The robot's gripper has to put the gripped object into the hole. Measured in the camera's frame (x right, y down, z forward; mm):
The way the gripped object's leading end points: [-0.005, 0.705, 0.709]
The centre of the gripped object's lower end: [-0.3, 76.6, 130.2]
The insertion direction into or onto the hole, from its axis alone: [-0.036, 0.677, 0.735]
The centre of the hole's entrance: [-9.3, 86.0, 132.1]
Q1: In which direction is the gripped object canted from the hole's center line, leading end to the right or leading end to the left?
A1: right

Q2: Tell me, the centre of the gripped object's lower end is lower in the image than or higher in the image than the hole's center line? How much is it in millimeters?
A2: 6 mm higher

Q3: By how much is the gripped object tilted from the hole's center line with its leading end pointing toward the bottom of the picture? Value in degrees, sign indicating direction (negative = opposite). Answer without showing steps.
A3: 2

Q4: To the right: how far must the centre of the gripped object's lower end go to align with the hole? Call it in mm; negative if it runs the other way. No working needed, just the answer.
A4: -9
